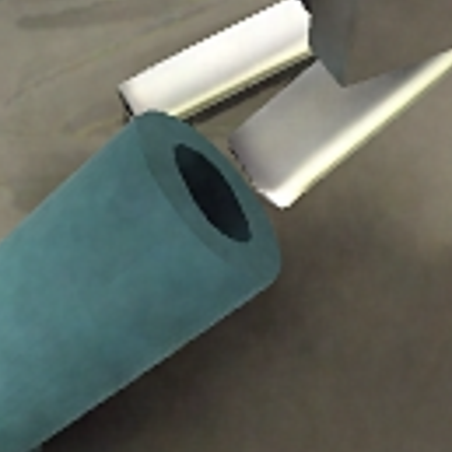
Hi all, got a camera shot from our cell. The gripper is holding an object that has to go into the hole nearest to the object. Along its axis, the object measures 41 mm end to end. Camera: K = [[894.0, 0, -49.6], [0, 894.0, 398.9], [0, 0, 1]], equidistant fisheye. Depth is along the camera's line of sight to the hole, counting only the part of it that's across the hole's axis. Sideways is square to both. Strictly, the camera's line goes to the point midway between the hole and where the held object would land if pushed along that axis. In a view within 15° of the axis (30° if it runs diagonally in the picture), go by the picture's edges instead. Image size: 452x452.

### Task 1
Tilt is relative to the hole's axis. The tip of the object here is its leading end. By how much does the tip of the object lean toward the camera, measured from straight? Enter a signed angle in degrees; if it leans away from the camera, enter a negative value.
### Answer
8°
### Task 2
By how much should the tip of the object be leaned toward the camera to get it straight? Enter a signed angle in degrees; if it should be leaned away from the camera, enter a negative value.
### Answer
-8°
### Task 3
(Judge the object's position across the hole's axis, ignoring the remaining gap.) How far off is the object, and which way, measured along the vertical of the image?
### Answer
0.9 mm toward the bottom
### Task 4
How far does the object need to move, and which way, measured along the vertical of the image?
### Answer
0.9 mm toward the top
